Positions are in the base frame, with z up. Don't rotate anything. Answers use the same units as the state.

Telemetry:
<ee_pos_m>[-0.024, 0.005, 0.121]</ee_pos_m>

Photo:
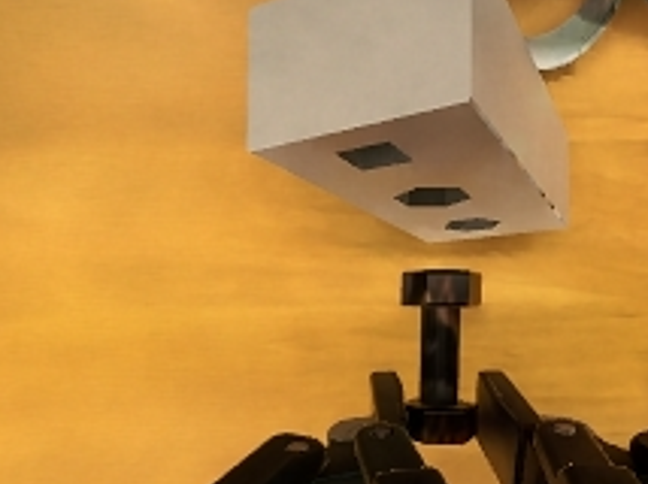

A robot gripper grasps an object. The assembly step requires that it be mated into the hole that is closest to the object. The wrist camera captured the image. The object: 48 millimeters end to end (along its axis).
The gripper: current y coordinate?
0.005
